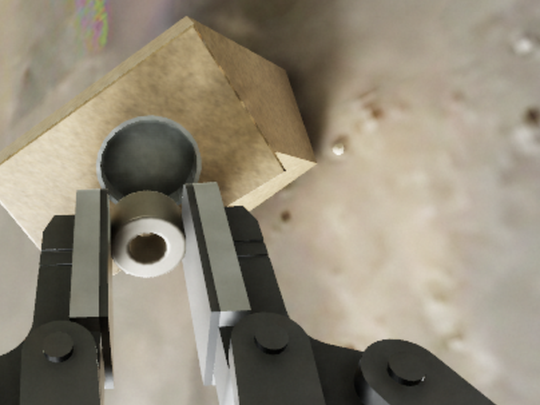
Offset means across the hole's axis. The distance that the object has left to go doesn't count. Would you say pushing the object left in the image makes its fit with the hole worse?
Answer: Yes

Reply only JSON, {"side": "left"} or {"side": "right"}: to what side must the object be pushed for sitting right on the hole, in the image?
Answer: {"side": "right"}

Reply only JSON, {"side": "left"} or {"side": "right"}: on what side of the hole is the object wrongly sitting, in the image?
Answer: {"side": "left"}

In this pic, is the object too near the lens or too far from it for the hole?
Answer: Too far

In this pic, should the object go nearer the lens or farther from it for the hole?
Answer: Nearer

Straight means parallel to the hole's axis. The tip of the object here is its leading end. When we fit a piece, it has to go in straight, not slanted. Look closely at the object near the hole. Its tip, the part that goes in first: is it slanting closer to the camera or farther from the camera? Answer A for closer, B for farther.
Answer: A

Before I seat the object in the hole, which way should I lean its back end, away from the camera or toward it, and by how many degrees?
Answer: Toward the camera, by 10 degrees.

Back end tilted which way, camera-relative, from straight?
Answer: Away from the camera.
